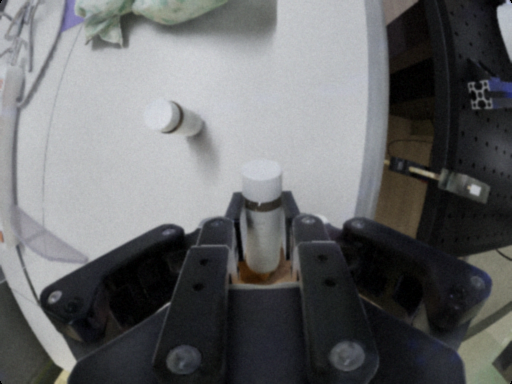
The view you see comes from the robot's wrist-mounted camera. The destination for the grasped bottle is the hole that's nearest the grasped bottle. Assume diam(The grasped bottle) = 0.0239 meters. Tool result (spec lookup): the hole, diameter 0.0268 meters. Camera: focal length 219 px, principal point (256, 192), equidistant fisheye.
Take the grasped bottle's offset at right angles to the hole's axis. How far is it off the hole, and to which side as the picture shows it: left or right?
7.4 mm to the right
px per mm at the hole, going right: 1.4

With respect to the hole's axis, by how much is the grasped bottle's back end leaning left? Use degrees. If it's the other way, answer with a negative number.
2.2
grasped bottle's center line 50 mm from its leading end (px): (262, 210)
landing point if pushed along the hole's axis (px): (262, 263)

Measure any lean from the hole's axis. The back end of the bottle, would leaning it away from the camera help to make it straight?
No
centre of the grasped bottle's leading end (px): (262, 261)

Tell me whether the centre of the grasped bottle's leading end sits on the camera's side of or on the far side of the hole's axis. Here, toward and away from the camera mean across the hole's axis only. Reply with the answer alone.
far side

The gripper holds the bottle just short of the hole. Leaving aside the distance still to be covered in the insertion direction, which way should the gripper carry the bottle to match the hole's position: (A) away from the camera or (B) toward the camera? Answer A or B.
B
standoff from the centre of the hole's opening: 2.0 mm
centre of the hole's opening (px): (252, 267)
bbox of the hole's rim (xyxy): [234, 252, 270, 283]
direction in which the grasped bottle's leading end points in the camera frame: [0.03, 0.81, 0.59]
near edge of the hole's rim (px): (251, 283)
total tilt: 4.5 degrees
